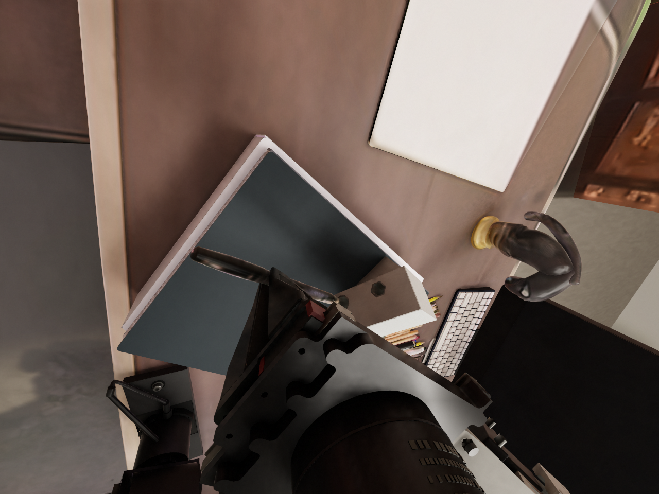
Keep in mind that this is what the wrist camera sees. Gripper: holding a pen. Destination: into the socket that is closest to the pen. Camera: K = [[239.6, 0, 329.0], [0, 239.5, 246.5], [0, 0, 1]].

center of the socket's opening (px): [341, 303]
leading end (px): [339, 301]
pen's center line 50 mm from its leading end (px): [307, 291]
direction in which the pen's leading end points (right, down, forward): [0.55, 0.35, 0.76]
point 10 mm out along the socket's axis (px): [336, 301]
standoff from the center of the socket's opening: 0.28 cm
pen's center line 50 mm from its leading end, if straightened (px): [307, 289]
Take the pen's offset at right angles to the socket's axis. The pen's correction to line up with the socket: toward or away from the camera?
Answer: Toward
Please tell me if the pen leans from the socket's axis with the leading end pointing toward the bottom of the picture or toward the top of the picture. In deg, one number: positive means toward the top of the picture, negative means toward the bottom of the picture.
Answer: 1
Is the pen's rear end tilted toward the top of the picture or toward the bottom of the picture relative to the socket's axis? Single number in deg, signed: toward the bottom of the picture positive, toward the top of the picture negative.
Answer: 1
